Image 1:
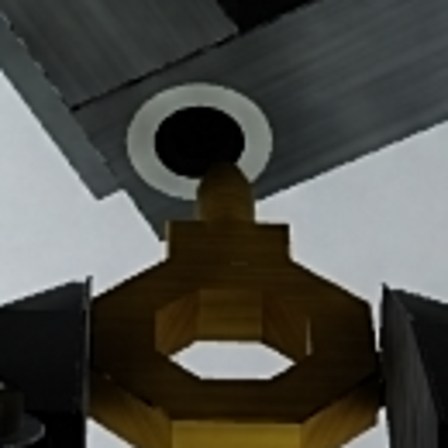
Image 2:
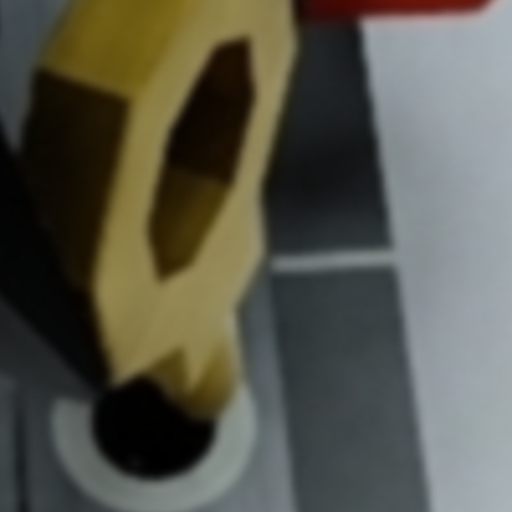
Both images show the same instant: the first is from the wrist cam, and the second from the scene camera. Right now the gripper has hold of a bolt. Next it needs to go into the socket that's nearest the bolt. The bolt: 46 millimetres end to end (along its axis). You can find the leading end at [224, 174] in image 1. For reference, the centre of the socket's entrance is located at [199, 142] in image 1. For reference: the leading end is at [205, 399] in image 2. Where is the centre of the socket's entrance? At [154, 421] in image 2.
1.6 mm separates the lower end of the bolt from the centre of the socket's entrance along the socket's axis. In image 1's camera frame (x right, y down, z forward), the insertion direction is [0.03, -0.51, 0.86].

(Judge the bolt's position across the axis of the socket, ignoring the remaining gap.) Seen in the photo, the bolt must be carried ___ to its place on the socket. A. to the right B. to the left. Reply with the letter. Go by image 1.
B
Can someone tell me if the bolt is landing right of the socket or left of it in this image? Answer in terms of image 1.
It's landing right of it.
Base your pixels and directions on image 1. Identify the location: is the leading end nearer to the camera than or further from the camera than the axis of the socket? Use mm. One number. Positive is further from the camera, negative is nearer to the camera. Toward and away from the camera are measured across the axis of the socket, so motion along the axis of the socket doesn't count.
3.1
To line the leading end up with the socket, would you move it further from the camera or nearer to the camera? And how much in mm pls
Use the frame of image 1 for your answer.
nearer, 3.1 mm
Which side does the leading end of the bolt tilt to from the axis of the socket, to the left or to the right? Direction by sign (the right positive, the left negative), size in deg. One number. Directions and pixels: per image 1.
0
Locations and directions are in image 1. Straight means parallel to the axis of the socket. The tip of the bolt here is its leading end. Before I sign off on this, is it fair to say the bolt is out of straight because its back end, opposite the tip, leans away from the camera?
No
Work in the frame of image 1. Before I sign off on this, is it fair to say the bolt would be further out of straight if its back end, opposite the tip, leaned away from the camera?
No
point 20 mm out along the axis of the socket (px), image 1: [203, 270]
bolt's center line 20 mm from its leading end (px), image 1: [228, 283]
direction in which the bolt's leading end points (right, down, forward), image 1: [0.04, -0.39, 0.92]
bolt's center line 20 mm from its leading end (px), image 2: [178, 256]
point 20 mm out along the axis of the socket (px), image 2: [156, 295]
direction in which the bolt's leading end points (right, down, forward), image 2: [0.06, 0.36, 0.93]
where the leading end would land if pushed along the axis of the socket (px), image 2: [204, 408]
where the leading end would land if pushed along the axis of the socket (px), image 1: [223, 165]
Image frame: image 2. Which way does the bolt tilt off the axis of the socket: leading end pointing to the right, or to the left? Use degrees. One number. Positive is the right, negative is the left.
7
